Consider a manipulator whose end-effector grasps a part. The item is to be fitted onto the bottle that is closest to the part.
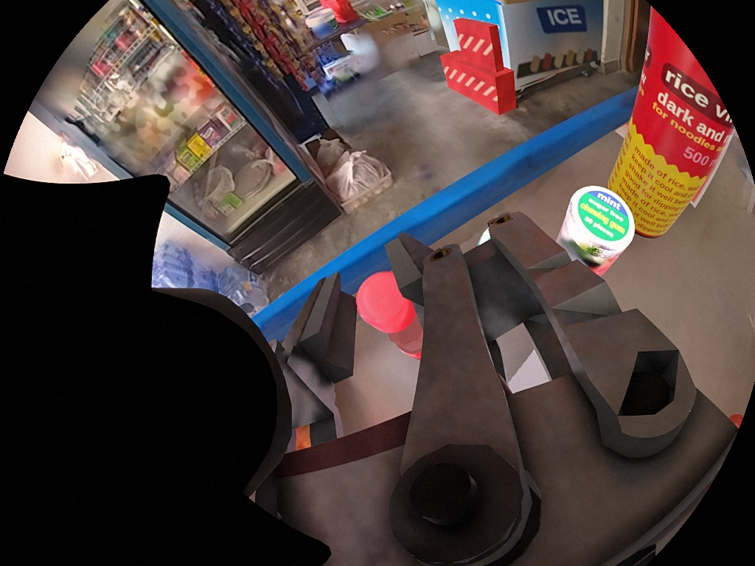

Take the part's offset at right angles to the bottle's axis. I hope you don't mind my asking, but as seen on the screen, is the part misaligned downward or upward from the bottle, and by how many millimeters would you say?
Upward, 10.0 mm
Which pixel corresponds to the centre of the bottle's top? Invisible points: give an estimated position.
[405, 326]
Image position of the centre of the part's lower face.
[392, 307]
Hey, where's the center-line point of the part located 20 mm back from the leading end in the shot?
[380, 295]
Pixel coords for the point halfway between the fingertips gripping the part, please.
[370, 274]
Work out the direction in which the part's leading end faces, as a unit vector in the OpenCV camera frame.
[0.33, 0.37, 0.87]
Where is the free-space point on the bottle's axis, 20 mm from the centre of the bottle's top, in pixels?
[394, 317]
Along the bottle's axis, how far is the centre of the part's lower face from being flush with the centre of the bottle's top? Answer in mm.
4.9 mm
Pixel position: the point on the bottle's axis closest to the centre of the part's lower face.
[403, 324]
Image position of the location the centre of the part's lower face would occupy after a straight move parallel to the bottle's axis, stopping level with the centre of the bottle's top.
[394, 309]
